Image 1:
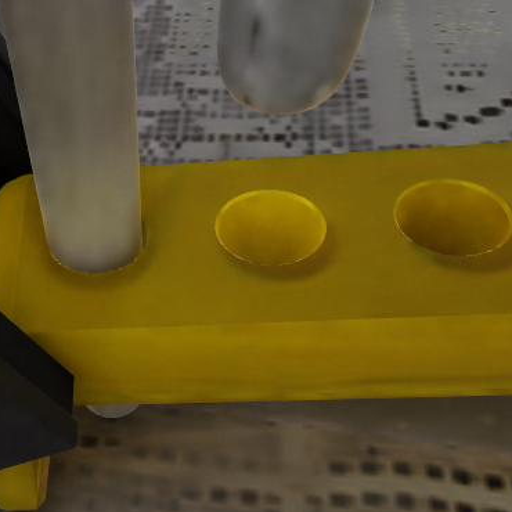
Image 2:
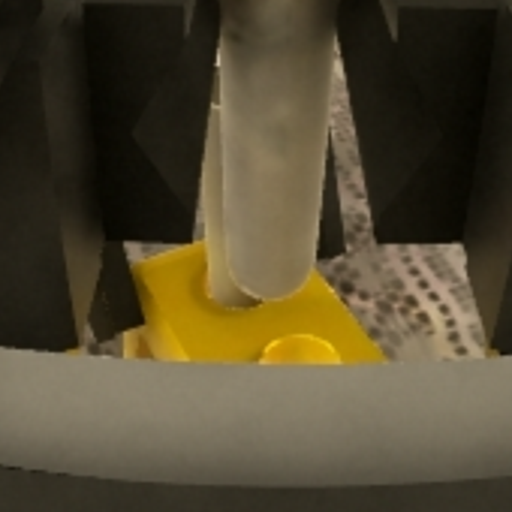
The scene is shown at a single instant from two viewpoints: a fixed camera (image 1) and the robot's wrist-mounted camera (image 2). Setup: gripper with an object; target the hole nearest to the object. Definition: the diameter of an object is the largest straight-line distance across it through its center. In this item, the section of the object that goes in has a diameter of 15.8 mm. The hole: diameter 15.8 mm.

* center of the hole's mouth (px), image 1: [269, 225]
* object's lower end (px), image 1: [276, 89]
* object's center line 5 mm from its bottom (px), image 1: [284, 49]
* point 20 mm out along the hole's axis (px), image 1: [288, 113]
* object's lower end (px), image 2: [269, 276]
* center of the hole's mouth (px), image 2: [300, 365]
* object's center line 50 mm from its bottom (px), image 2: [277, 50]
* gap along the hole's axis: 27.7 mm
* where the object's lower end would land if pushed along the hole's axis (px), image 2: [268, 365]
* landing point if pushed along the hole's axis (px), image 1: [252, 253]

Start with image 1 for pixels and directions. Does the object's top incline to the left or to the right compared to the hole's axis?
right

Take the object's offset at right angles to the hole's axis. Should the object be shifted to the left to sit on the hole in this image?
No

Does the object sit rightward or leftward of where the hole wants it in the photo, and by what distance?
Leftward, 1.9 mm

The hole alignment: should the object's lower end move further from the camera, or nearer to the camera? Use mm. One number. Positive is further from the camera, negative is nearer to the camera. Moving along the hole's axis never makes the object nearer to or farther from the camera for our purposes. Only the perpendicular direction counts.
6.3

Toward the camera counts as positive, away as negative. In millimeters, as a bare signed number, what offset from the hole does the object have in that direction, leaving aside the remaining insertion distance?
6.3

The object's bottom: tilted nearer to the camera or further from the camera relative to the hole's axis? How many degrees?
0 deg
